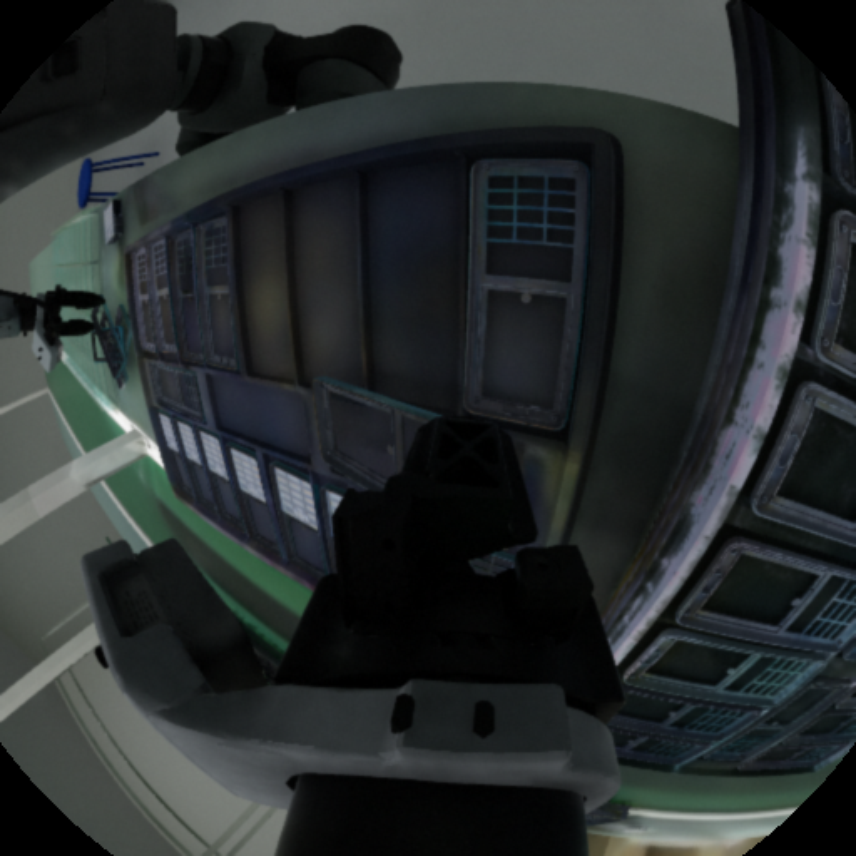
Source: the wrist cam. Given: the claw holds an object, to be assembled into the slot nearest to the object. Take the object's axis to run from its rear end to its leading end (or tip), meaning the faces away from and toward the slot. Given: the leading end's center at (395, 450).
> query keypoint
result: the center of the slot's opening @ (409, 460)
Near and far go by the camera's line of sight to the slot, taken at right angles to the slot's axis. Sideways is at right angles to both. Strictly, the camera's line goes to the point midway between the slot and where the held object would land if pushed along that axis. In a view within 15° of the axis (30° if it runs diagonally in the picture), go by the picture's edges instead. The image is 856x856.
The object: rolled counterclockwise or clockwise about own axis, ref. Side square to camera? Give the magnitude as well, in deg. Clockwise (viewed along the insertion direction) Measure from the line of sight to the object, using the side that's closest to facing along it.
clockwise, 34°

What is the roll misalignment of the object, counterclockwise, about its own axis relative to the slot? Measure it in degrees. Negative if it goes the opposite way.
2

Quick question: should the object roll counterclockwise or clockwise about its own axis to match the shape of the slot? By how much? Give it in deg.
clockwise, 2°

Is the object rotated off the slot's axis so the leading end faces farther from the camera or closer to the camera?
closer

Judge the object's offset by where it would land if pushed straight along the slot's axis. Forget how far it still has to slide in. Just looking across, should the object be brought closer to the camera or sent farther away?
farther away

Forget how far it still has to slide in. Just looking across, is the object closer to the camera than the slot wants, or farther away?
closer

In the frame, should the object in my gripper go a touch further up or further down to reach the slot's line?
down

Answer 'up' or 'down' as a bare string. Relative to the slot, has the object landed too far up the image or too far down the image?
up

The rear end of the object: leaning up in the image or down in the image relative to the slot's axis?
up

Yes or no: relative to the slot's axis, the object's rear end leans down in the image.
no

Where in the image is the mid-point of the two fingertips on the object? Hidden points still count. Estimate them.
(459, 487)

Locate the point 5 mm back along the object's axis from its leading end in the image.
(387, 454)

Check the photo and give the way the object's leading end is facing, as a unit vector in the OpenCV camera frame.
[0.70, -0.30, 0.65]

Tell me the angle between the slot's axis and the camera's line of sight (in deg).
41°

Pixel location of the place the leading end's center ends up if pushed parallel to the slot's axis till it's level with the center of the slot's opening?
(429, 423)

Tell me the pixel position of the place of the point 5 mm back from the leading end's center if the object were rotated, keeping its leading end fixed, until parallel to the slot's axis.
(390, 455)

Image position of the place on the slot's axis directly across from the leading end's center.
(376, 490)
